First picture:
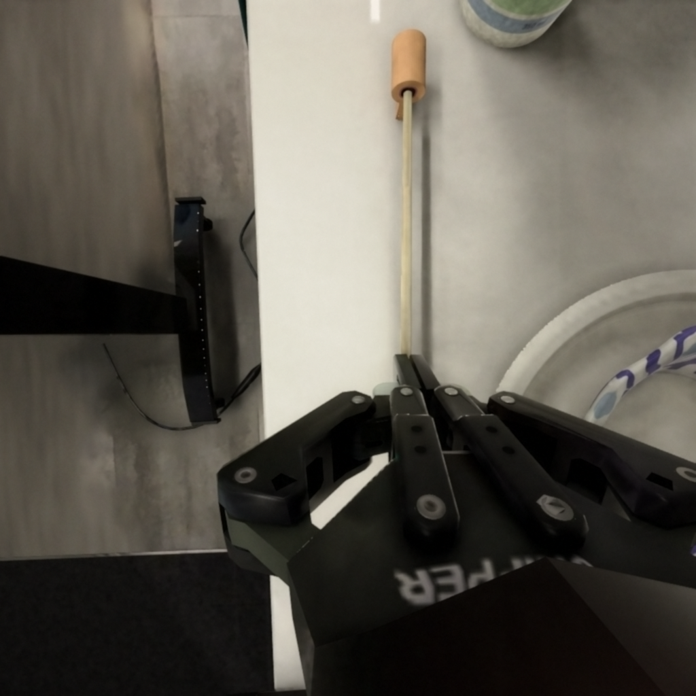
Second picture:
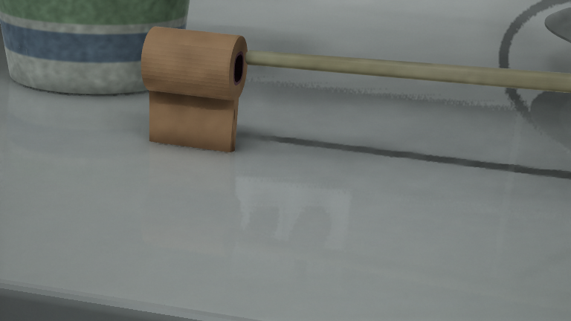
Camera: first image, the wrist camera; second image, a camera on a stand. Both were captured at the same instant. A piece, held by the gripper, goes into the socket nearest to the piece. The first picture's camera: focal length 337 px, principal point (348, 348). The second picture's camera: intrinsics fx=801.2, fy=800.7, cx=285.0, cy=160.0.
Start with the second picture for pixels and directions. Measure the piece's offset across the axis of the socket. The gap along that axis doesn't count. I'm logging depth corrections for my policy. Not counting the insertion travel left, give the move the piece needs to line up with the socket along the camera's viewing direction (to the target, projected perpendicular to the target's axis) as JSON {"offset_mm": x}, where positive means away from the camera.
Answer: {"offset_mm": 1.5}
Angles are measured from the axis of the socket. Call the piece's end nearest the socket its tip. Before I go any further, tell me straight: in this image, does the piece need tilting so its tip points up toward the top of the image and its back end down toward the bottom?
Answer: Yes
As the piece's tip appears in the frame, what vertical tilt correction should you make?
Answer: Tip tilted up
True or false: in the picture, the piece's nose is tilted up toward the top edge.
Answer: False
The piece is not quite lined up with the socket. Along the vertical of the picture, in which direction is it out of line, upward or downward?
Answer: Upward
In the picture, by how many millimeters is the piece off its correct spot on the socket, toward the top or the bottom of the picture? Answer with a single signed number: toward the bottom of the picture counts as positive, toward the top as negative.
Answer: -3.1 mm
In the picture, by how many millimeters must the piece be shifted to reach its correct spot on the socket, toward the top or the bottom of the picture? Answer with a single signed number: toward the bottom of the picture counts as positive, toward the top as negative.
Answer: +3.1 mm
